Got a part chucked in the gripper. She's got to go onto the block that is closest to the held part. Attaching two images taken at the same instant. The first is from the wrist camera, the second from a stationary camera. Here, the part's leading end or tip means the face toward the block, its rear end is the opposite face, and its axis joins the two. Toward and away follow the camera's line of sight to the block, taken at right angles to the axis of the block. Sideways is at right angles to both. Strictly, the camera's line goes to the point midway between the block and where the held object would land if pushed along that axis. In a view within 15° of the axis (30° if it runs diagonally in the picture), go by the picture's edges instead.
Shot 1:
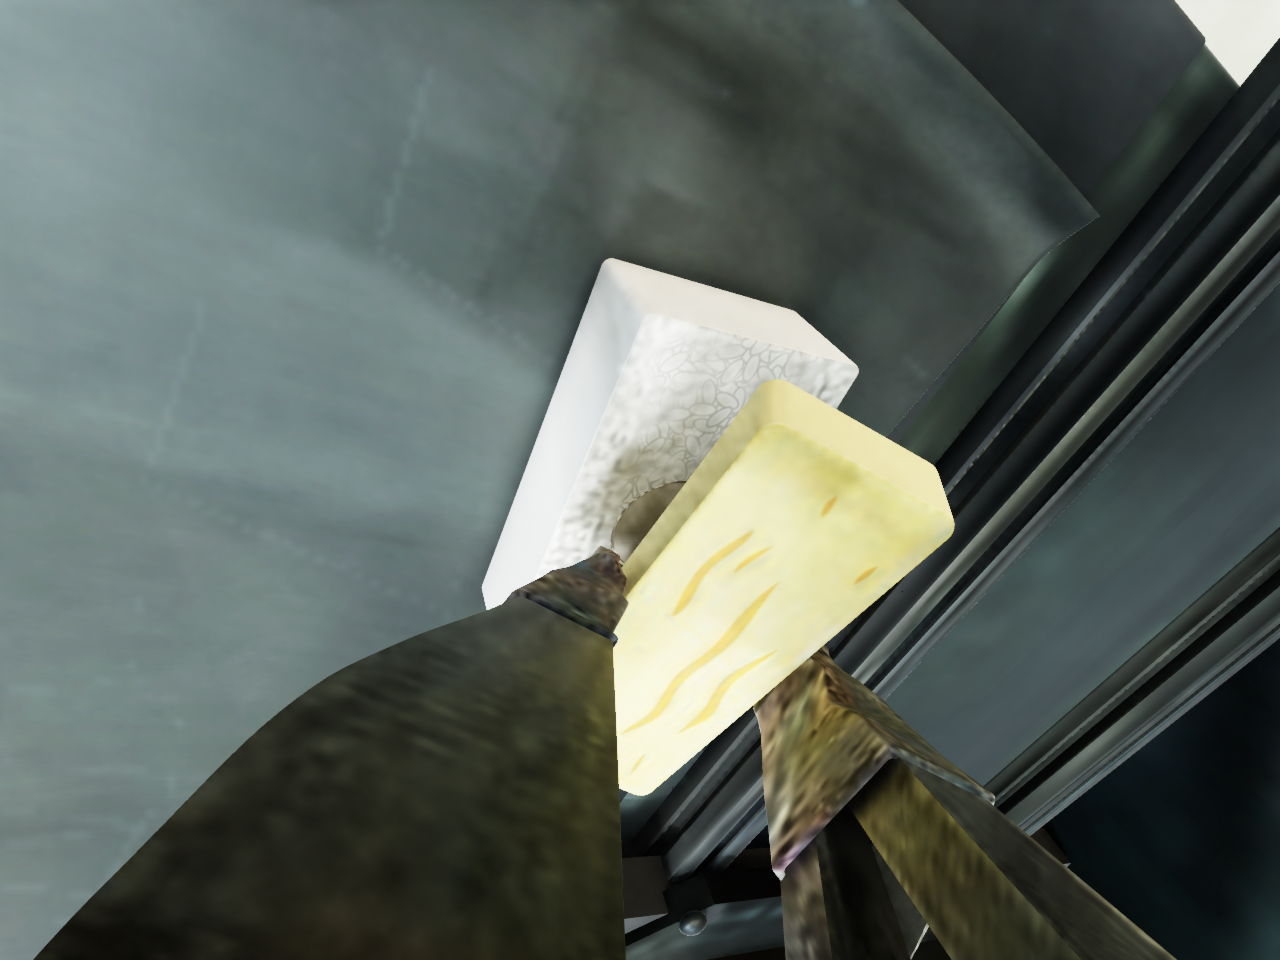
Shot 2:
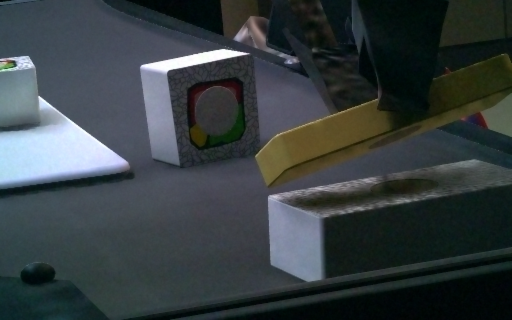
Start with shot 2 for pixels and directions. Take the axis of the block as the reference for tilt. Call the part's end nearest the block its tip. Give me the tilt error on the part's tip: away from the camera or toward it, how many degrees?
Toward the camera, 18°
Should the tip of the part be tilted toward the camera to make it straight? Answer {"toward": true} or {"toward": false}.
{"toward": false}
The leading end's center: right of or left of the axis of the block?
left
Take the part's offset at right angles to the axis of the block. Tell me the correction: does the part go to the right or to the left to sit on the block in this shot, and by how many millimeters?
To the right, 1.3 millimeters
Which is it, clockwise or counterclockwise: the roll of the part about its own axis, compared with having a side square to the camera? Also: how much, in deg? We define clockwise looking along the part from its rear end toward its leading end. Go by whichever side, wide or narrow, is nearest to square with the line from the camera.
counterclockwise, 21°
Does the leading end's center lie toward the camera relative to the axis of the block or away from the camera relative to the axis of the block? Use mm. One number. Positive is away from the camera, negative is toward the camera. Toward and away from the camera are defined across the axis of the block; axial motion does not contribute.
-0.9
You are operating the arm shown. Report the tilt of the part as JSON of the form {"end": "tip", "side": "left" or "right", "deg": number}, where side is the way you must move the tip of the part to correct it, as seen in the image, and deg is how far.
{"end": "tip", "side": "left", "deg": 19}
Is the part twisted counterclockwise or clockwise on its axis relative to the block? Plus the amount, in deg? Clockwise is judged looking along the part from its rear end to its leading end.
clockwise, 5°
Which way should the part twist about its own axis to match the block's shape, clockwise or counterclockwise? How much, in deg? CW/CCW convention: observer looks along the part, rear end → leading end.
counterclockwise, 5°
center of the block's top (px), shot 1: (667, 530)
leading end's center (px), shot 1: (696, 602)
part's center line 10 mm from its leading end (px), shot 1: (690, 656)
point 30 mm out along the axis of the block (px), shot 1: (742, 678)
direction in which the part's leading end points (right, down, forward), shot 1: [0.15, -0.60, 0.79]
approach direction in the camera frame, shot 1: [-0.30, -0.59, 0.75]
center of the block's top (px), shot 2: (403, 186)
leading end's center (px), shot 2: (395, 137)
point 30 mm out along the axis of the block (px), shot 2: (395, 83)
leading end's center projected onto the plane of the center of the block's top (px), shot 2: (398, 187)
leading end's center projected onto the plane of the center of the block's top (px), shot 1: (664, 538)
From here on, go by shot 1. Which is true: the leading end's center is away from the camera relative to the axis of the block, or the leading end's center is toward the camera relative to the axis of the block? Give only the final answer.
away
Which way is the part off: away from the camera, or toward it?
away
